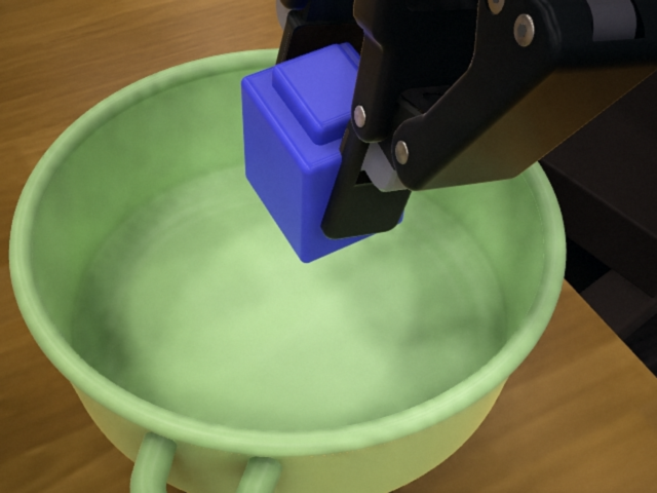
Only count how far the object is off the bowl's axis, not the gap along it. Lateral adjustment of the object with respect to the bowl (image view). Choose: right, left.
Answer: Left
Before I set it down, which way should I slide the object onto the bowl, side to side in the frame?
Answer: Left
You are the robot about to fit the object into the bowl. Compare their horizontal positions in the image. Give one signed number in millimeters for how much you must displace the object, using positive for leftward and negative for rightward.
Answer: +9.4 mm
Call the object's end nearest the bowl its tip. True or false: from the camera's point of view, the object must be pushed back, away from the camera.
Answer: True
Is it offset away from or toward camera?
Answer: Toward
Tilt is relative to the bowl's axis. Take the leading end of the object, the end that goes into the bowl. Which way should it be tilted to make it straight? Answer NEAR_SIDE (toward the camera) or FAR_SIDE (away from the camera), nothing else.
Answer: NEAR_SIDE
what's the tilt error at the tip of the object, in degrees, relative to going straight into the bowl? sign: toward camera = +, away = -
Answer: -6.7°
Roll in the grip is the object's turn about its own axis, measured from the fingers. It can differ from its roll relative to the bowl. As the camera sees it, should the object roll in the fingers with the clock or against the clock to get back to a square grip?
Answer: with the clock
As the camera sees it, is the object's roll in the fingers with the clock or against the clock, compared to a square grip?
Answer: against the clock
